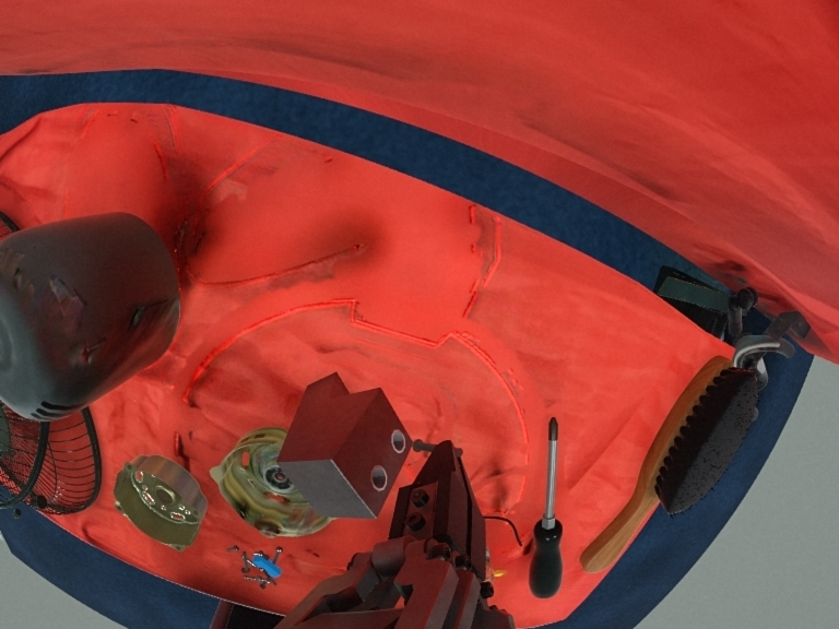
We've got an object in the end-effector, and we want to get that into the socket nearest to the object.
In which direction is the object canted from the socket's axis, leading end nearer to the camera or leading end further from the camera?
further
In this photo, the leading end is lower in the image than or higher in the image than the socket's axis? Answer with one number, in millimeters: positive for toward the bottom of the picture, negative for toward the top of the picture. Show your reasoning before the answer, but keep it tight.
Leading end at [415, 445], socket at [398, 441]
Gap along the axis ≈ 9.1 mm
Pushed straight in, it lands at [399, 447]
Its miss has a component of 6.0 px toward the bottom of the picture
Scale that way ≈ 2.05 px/mm
Offset = 6.0 / 2.05 = 2.9 mm
So: 2.9
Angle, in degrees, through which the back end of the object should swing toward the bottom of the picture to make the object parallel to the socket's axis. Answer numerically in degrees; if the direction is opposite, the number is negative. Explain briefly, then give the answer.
Leading end at [415, 445]
20 mm back along its center line: [445, 450]
If it were straight, that would be at [453, 439]
The difference has a component of 9.0 px toward the bottom of the picture
At about 2.26 px/mm, that's 9.0 / 2.26 = 4.0 mm
Its back end leans asin(4.0 / 20) = 12° that way, so its leading end points toward the top of the picture
So: -12
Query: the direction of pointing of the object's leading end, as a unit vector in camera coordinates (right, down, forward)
[-0.64, 0.15, 0.75]
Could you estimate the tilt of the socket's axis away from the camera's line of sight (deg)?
56 degrees
